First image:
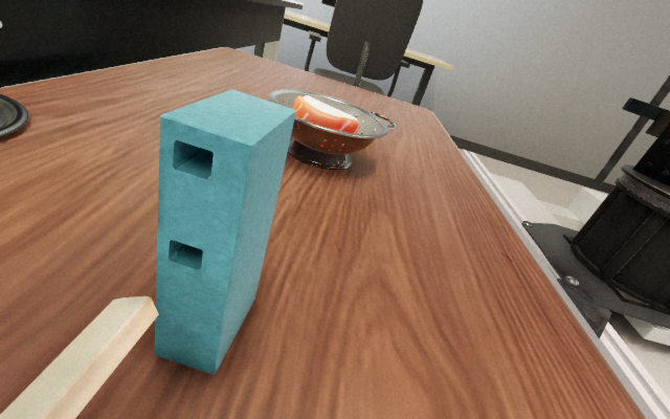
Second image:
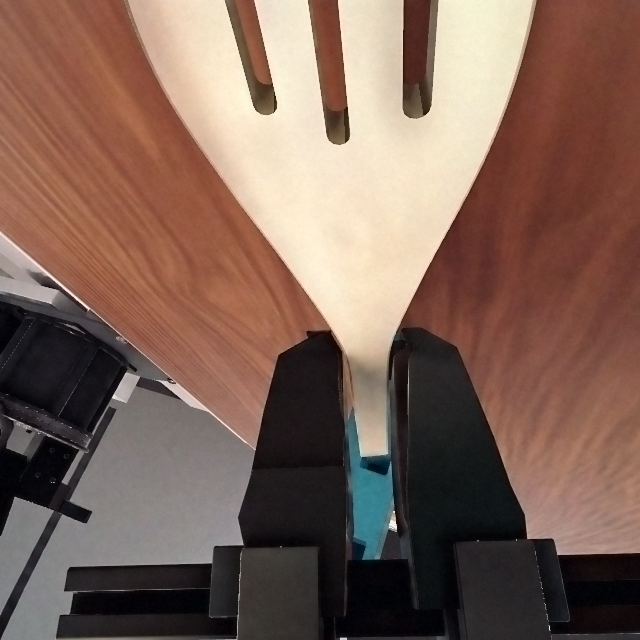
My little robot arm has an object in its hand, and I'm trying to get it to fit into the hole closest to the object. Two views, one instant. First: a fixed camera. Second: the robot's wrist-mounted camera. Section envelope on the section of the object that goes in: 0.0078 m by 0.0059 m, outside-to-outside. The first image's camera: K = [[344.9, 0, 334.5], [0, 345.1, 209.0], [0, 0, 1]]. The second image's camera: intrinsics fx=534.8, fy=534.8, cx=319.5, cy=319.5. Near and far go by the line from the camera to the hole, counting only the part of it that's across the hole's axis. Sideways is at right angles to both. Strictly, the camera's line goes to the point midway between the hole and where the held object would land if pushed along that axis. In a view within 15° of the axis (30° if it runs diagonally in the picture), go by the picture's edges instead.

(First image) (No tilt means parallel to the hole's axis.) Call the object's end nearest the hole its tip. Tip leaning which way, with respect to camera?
Toward the camera.
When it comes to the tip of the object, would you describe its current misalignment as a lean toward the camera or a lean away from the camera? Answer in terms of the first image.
Toward
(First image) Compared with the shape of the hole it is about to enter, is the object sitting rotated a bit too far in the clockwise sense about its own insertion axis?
No
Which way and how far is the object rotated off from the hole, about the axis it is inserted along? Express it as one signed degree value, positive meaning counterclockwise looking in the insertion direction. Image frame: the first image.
+21°
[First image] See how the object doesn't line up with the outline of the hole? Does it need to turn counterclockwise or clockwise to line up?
clockwise
